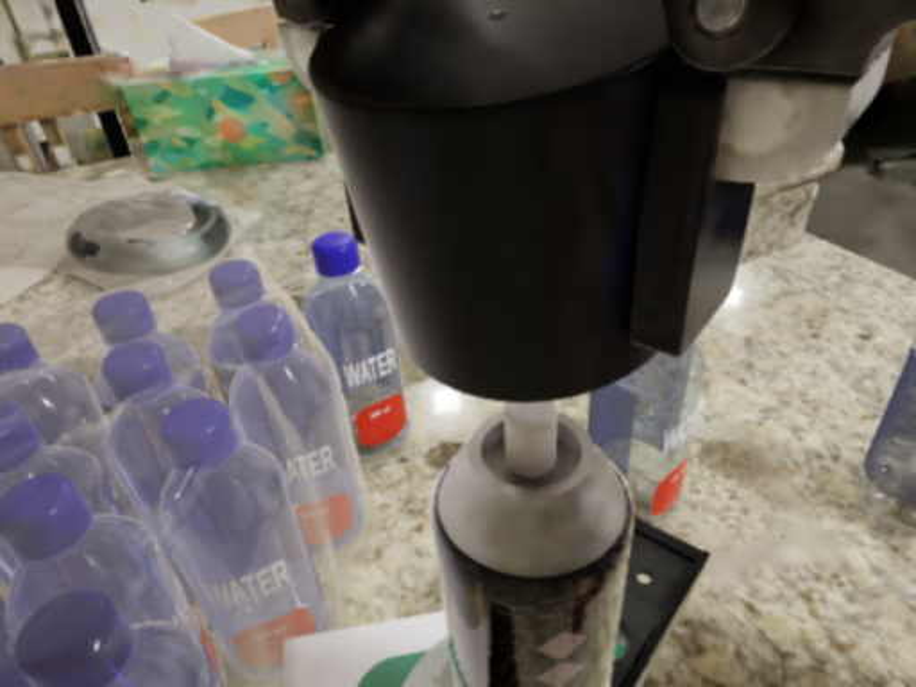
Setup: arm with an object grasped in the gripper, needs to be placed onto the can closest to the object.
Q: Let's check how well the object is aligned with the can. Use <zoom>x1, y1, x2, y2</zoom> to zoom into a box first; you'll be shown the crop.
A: <zoom>230, 70, 780, 620</zoom>
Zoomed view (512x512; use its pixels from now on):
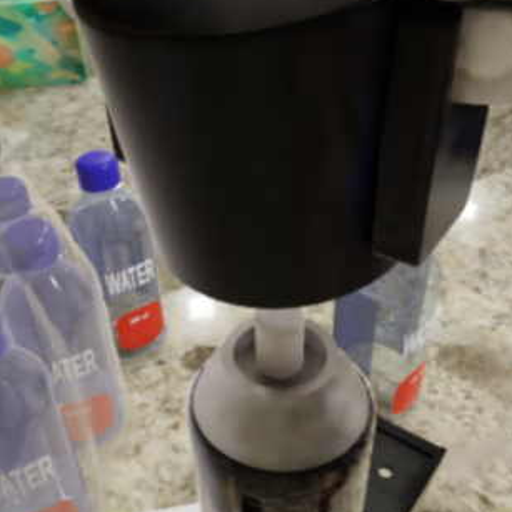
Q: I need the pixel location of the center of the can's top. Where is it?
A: [279, 311]
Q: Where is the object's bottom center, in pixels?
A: [282, 206]
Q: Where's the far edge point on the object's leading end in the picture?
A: [280, 129]
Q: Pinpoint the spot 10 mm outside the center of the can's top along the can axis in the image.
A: [279, 279]
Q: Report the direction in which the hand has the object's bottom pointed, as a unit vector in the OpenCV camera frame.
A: [0.18, 0.69, 0.70]
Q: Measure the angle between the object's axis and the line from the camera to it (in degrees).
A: 49
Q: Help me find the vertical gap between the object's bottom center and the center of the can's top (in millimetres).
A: 36.2
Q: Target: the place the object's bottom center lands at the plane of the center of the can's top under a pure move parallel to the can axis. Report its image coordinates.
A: [282, 341]
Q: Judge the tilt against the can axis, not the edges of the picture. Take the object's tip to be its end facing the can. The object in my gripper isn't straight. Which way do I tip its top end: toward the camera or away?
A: Away from the camera.
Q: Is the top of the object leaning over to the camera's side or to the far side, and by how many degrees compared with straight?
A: To the camera's side, 10 degrees.
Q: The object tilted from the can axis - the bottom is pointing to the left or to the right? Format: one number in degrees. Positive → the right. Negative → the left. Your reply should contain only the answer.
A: 6
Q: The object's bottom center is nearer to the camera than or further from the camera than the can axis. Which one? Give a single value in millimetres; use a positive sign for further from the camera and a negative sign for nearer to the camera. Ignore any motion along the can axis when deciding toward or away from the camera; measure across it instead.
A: -10.4
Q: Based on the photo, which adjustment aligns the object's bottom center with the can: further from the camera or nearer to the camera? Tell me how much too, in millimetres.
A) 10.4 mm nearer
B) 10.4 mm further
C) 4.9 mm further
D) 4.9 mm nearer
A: B
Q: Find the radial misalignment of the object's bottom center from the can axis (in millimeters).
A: 10.4
